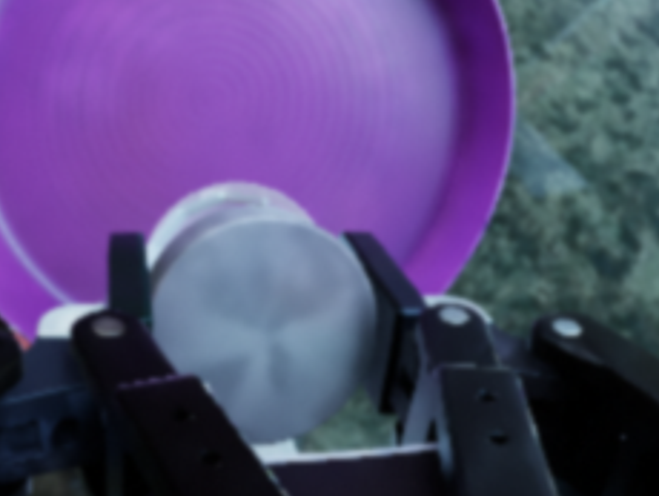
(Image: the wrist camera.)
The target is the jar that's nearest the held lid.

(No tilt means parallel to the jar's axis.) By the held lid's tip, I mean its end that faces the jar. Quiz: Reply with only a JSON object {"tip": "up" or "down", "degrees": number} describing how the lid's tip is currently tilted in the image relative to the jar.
{"tip": "up", "degrees": 10}

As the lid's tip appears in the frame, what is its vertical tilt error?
Tip tilted up

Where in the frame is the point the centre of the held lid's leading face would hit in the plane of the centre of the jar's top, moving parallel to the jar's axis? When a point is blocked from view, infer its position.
(251, 312)

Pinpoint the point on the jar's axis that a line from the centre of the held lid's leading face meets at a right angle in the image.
(226, 283)

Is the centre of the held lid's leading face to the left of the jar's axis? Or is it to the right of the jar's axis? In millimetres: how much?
right, 5 mm

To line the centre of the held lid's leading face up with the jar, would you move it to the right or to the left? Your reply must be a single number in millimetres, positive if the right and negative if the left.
-5

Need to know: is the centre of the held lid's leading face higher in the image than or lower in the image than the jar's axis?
lower

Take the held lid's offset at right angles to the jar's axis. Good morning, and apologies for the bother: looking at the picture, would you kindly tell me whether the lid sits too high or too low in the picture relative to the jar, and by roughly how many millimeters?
Too low, by 6 mm

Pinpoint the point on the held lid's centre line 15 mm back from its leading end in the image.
(264, 336)

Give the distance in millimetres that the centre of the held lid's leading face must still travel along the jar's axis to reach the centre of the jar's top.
Can't tell exactly when looking along the axis: about 0 to 13 mm. A side view would settle it.

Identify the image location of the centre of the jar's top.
(229, 281)

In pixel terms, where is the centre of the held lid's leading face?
(249, 315)

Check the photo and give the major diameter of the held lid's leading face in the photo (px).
220 px

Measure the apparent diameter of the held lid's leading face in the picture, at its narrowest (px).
207 px

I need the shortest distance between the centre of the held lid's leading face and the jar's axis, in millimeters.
8 mm
